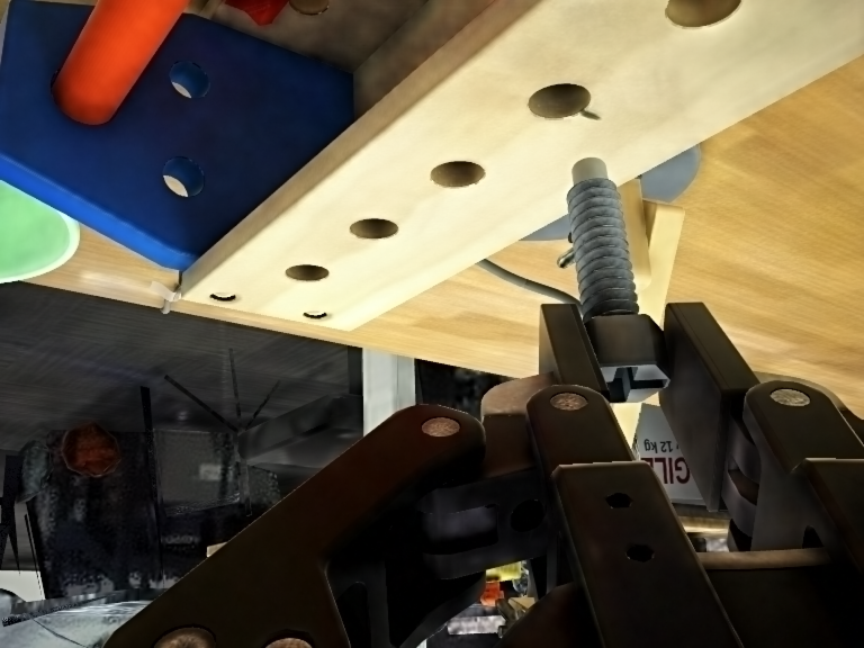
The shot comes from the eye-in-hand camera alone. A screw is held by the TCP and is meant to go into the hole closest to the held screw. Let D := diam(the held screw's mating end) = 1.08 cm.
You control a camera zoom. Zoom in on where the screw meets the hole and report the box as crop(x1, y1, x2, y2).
crop(390, 0, 790, 400)
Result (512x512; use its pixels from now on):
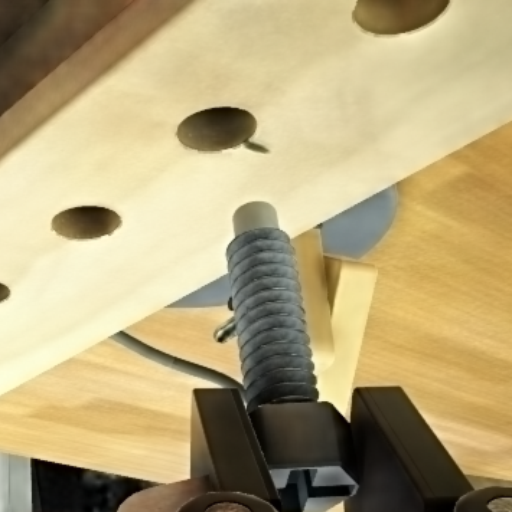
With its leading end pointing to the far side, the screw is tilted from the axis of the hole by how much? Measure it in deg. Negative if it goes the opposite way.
10
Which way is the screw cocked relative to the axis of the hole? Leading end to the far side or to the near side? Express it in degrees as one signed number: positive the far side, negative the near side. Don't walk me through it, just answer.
10
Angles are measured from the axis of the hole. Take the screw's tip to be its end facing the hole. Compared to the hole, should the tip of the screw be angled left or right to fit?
Right.
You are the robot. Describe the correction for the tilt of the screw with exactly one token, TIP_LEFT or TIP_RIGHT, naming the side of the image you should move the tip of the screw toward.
TIP_RIGHT
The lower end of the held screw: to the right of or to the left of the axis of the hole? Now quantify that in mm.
5 mm right
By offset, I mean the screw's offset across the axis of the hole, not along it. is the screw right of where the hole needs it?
yes
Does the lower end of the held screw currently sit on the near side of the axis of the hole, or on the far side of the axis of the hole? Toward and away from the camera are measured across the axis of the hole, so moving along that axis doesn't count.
Near side
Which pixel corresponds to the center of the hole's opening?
(216, 130)
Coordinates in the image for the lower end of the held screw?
(254, 213)
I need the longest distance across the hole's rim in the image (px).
81
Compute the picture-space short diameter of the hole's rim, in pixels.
44
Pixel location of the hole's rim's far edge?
(219, 152)
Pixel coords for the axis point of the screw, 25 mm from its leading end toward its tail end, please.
(273, 340)
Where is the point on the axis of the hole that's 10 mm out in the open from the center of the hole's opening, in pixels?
(221, 179)
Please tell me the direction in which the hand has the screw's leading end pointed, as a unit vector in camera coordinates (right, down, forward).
[-0.03, -0.87, 0.49]
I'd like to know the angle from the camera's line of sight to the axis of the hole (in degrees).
57
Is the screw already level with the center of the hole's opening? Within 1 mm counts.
No
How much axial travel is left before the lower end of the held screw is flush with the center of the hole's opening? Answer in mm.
22 mm
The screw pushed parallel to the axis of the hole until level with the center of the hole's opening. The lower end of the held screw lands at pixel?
(241, 100)
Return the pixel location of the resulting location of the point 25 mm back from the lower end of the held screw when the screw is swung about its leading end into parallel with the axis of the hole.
(268, 352)
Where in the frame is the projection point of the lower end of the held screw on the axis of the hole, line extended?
(227, 240)
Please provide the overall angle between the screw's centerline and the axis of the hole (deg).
10
